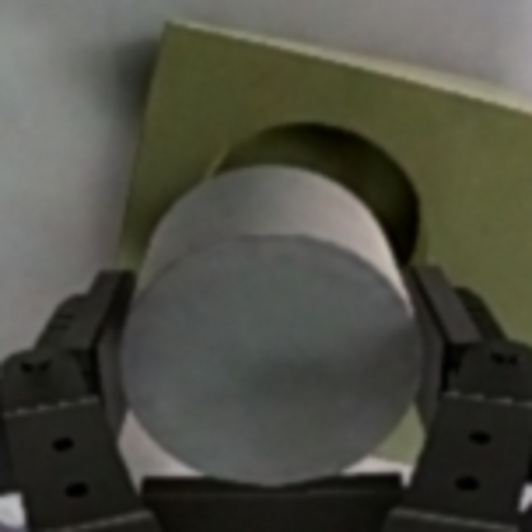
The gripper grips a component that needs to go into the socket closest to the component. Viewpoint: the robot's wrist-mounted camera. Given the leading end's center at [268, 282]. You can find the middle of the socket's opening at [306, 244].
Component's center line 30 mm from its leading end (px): [270, 353]
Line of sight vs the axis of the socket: 15°
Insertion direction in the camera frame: [0.10, -0.19, 0.98]
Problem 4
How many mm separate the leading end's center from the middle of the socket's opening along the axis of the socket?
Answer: Unclear from this far: probably 3 to 21 mm. A closer look would help.
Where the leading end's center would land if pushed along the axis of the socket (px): [271, 273]
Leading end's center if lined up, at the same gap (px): [304, 252]
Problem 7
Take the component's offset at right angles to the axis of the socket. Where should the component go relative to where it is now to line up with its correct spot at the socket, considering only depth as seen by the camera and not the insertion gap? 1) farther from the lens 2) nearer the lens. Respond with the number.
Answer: 2
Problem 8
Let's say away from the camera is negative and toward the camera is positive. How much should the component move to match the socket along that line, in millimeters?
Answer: +8.7 mm
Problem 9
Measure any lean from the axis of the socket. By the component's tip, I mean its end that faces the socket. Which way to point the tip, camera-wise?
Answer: Away from the camera.
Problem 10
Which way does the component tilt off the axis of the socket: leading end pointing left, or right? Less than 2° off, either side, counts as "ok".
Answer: Left
